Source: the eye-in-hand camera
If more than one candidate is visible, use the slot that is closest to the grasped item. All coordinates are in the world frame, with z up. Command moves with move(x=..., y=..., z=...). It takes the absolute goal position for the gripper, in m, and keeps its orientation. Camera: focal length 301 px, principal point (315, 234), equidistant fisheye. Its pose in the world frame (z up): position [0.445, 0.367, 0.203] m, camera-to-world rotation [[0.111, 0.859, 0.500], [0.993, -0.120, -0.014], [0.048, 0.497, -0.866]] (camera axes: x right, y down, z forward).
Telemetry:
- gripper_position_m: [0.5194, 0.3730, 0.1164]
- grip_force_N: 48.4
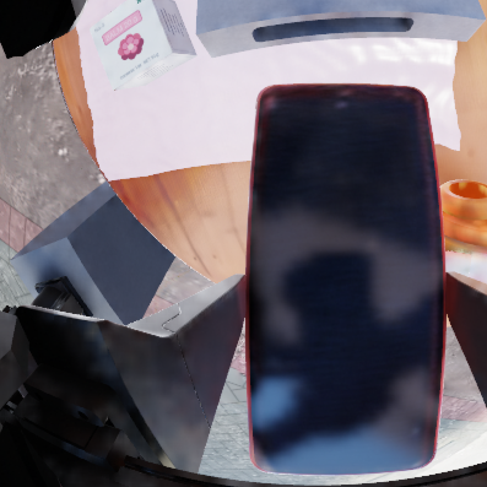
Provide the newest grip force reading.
48.4 N
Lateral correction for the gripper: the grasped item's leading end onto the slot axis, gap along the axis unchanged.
move(x=0.5171, y=0.3737, z=0.1210)
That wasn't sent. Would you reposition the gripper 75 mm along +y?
move(x=0.5194, y=0.4480, z=0.1164)
